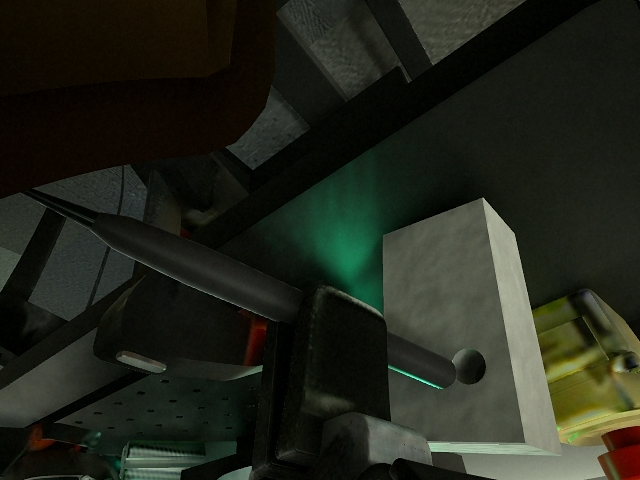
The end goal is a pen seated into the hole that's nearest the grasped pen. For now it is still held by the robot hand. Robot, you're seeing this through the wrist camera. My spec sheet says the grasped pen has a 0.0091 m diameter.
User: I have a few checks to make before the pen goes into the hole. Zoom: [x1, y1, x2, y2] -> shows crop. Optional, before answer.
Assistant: [380, 300, 520, 440]
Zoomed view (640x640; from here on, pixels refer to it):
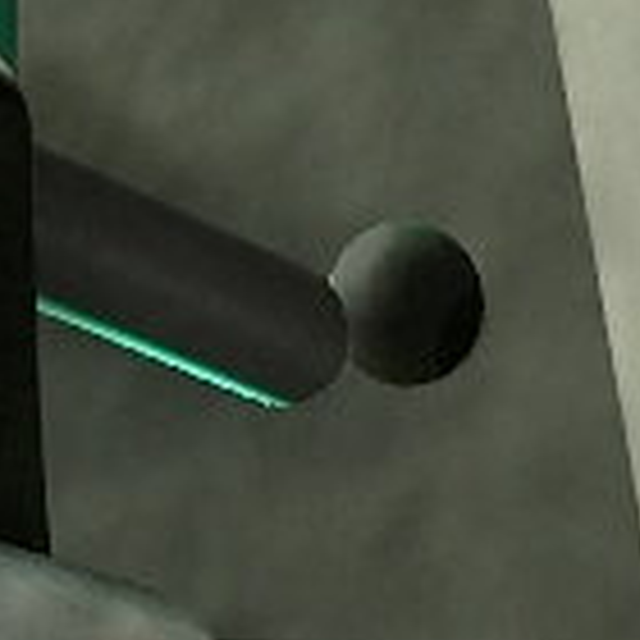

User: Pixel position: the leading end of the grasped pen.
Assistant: [308, 343]

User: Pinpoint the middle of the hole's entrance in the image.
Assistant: [403, 302]

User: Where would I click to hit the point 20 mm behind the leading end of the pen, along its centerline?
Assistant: [92, 249]

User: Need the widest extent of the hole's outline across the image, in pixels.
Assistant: 167 px

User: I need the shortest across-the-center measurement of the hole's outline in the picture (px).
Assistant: 156 px

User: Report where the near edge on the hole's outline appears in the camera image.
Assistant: [479, 337]

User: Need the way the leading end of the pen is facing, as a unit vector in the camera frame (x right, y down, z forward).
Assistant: [0.80, 0.43, 0.40]

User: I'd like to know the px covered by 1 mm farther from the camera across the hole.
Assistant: 14.6

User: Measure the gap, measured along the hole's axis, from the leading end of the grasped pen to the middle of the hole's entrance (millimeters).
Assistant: 5.1 mm

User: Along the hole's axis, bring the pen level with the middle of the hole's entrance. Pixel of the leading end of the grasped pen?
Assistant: [344, 359]

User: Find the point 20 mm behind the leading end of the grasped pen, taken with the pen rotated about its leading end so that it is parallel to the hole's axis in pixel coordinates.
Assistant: [147, 270]

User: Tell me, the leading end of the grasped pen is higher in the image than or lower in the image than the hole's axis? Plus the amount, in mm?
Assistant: Lower, 5.2 mm

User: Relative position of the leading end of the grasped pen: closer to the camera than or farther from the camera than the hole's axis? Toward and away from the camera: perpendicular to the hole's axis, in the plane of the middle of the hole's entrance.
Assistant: Farther

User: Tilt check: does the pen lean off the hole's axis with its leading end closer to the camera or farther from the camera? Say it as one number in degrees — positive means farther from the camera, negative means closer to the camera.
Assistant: -13

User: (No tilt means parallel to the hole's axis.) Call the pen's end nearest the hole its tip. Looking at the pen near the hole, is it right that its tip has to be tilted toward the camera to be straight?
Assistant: No
